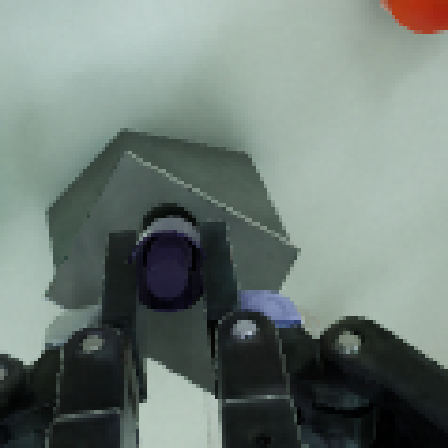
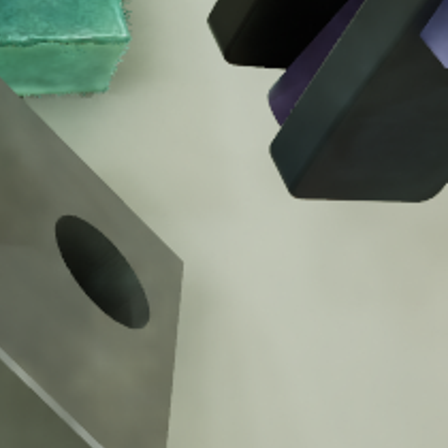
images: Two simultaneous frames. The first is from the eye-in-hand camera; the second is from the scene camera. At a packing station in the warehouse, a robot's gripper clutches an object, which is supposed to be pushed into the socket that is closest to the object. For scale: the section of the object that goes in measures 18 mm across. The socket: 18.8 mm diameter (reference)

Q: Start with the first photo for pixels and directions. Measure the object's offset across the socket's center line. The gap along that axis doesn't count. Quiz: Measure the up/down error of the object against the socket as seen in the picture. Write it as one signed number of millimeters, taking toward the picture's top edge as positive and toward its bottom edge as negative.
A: +1.0 mm
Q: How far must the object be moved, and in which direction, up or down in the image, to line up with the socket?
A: 1.0 mm down
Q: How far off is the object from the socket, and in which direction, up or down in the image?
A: 1.0 mm up
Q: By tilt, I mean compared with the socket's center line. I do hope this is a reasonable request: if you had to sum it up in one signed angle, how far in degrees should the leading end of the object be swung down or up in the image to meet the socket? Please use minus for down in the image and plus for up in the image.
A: -7°
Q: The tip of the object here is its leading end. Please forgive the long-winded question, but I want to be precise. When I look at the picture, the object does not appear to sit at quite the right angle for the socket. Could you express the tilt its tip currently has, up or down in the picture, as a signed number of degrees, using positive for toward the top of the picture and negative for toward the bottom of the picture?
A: +7°
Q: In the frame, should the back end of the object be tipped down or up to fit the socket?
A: up
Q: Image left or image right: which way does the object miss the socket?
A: Image right
